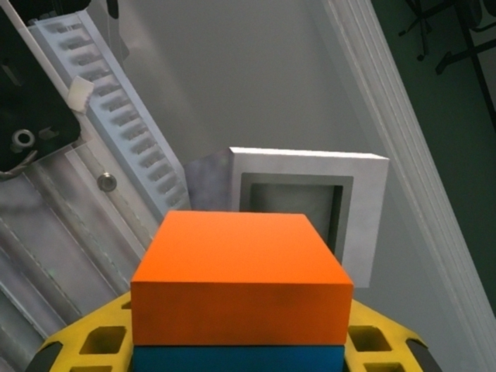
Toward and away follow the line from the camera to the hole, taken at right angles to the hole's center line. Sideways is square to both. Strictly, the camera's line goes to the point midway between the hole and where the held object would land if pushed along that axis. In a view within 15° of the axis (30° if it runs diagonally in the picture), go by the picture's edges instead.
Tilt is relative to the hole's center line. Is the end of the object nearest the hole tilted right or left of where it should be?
right

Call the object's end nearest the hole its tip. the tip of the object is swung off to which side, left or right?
right

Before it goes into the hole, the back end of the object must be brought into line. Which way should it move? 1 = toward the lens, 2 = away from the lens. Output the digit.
2

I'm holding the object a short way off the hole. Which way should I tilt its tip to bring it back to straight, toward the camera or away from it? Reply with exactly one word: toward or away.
toward

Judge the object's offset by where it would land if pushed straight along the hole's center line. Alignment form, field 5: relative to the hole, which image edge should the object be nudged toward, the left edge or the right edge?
Right edge

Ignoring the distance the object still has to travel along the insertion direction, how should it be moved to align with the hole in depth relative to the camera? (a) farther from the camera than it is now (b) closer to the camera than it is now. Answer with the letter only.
a

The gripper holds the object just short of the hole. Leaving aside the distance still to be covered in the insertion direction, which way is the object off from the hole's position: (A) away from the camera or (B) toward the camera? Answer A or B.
B

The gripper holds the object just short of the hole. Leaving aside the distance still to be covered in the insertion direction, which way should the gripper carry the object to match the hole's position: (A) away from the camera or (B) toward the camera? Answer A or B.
A
